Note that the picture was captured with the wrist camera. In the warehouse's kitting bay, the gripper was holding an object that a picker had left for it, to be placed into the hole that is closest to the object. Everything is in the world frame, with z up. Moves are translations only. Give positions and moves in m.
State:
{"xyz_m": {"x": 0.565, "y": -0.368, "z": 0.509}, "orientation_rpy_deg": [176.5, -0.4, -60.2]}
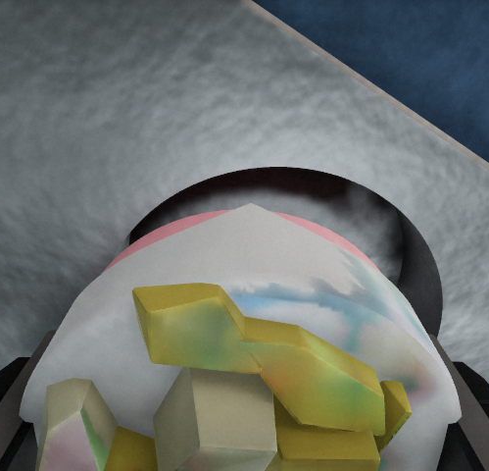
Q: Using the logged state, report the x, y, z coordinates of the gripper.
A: {"x": 0.565, "y": -0.368, "z": 0.509}
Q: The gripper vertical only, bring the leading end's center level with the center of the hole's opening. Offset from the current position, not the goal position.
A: {"x": 0.000, "y": 0.000, "z": -0.001}
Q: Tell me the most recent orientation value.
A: [176.5, -0.4, -60.2]
